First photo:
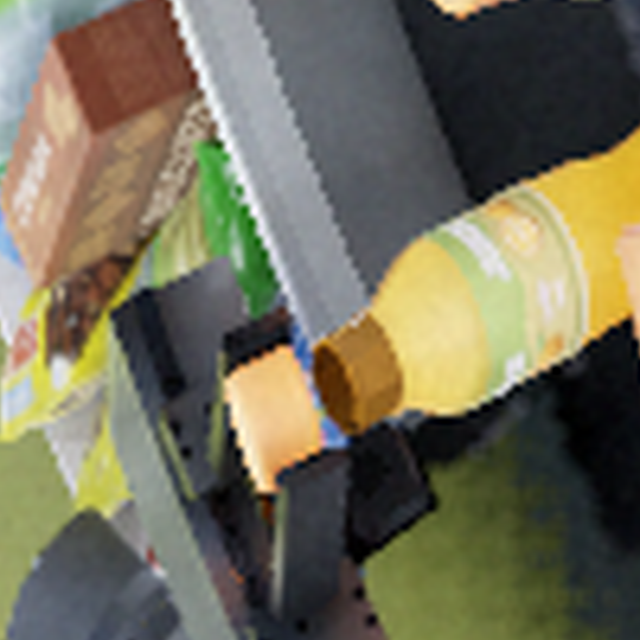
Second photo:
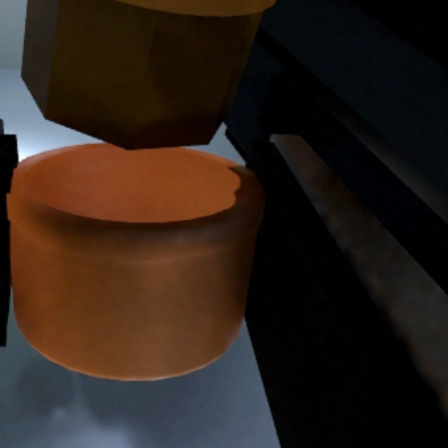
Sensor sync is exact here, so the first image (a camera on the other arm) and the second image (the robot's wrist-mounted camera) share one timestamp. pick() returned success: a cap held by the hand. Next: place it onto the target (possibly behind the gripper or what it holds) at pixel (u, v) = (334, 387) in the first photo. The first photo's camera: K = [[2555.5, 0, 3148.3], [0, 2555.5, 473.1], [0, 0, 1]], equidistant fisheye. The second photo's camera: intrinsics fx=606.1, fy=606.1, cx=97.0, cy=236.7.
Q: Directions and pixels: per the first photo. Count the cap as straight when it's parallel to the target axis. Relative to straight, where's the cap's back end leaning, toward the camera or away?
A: It's leaning away from the camera.
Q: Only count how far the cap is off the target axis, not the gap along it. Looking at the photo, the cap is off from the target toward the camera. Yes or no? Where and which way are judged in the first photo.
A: No
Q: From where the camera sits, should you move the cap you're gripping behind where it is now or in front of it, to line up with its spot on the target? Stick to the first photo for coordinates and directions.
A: In front
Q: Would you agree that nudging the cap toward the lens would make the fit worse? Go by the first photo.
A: No
